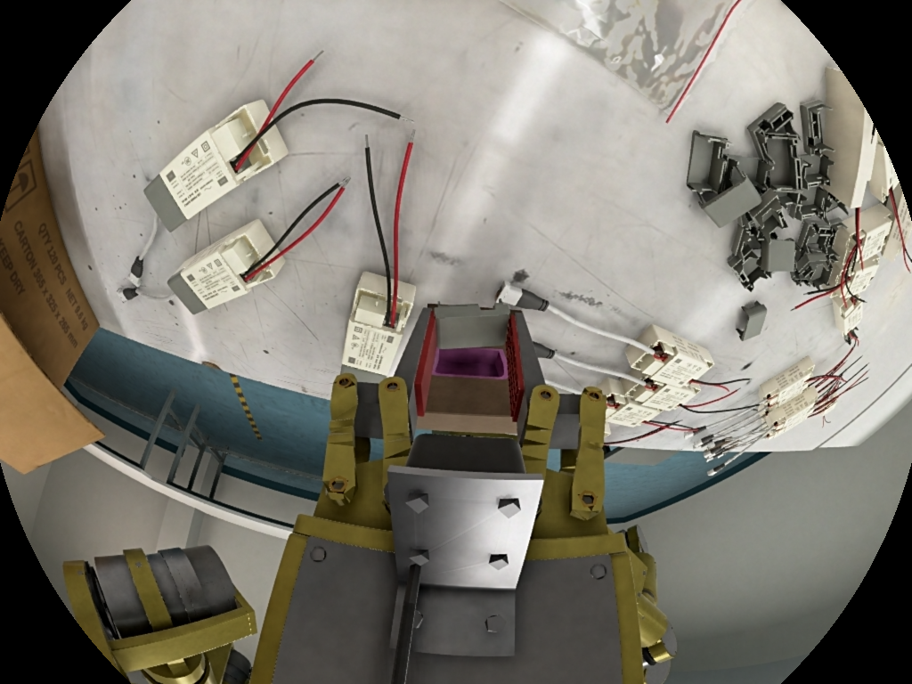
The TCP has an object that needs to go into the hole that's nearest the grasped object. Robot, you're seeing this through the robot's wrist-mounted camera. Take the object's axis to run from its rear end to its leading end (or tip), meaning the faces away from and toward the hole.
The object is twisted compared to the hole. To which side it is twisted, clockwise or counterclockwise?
Counterclockwise
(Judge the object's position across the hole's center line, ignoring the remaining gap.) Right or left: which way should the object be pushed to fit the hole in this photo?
It should be pushed to the right.
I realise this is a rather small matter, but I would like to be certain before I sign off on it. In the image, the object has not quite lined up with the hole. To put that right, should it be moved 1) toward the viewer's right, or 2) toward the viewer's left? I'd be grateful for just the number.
1
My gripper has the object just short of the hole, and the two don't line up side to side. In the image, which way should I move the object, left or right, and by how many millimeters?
Right, 2.1 mm
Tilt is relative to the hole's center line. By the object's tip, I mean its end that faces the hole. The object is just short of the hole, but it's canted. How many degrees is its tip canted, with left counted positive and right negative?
-4°
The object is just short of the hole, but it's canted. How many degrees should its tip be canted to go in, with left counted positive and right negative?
+4°
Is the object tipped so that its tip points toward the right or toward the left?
Its tip points toward the right.
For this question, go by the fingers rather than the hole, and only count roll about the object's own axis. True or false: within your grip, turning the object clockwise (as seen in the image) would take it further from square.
False
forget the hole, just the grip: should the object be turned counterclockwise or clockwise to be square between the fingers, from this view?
clockwise
